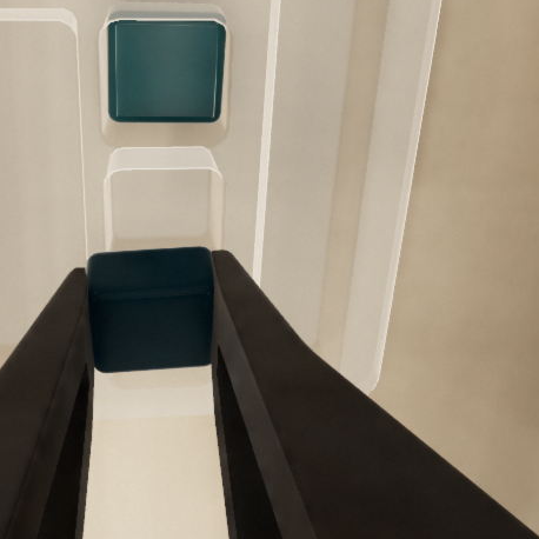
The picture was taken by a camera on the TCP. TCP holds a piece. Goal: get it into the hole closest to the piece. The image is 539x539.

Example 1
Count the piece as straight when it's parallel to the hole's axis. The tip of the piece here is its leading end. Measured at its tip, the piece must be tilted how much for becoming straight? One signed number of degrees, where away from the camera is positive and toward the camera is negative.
+11°
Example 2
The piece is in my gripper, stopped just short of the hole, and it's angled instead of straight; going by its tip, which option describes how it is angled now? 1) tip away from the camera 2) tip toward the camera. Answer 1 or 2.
2
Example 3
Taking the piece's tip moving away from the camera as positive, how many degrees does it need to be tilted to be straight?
11°
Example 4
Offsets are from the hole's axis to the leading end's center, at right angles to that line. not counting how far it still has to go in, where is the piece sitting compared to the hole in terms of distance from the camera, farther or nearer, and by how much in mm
farther, 2.6 mm
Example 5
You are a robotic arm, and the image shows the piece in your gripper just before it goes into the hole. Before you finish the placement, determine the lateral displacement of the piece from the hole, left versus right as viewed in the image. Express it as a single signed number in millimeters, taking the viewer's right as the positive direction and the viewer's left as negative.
-3.0 mm
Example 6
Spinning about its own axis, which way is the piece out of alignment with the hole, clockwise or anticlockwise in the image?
It's out anticlockwise.
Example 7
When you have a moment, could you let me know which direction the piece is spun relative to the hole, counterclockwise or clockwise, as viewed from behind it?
Counterclockwise
